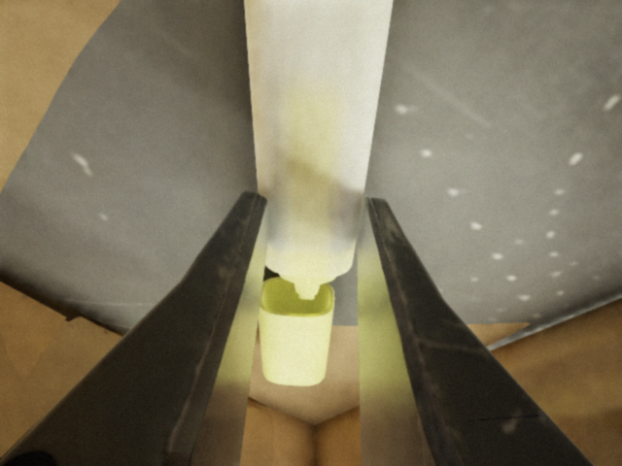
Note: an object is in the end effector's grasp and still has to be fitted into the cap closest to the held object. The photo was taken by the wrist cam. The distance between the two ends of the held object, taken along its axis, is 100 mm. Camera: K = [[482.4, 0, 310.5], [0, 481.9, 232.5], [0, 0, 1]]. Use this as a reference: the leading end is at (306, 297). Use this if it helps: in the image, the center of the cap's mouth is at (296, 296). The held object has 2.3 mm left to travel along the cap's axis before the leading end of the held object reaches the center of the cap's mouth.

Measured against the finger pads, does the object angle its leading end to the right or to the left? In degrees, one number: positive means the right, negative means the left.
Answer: 1
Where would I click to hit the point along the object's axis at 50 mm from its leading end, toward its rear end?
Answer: (311, 180)
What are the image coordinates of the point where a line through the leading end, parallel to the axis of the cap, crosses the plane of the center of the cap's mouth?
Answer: (306, 302)
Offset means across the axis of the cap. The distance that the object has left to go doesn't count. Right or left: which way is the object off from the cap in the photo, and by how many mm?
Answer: Right, 3.2 mm
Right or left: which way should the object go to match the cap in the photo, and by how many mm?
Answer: Left, 3.2 mm
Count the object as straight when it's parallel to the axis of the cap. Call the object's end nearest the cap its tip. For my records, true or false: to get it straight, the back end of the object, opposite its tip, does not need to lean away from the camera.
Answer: False
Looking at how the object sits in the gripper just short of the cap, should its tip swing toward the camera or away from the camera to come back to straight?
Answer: Its tip should swing 8° toward the camera.
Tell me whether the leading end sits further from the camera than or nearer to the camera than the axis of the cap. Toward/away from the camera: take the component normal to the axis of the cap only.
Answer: nearer
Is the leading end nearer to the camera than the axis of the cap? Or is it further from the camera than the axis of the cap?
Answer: nearer
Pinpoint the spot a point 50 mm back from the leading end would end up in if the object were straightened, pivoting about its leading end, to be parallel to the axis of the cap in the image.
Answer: (313, 160)
